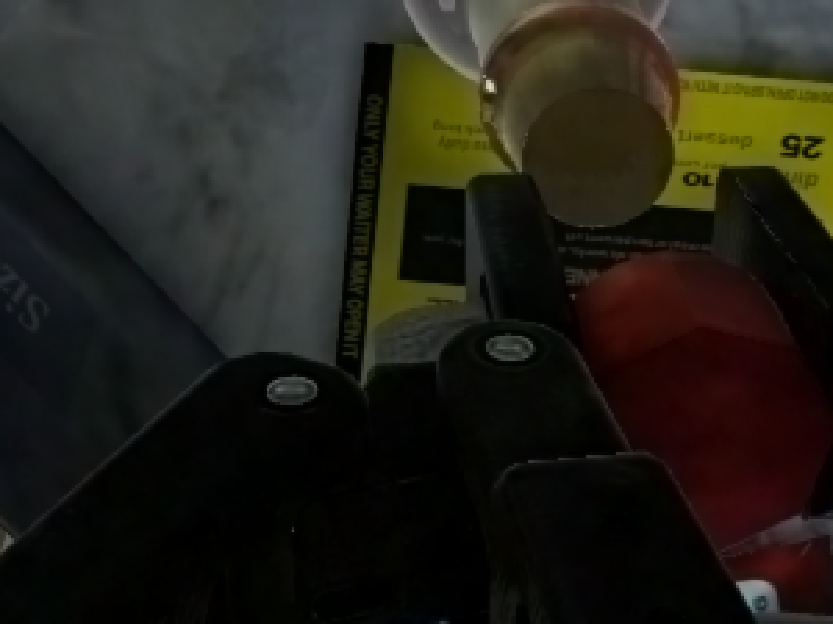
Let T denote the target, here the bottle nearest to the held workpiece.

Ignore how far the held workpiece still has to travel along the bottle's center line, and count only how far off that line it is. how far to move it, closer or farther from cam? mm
closer, 7 mm

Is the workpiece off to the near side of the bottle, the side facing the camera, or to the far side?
far

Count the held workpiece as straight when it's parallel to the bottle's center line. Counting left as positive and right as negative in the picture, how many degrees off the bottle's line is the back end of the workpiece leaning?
-3.5°

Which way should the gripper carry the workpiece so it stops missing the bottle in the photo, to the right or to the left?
It should carry it to the left.

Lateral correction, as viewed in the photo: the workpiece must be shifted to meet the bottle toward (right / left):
Left
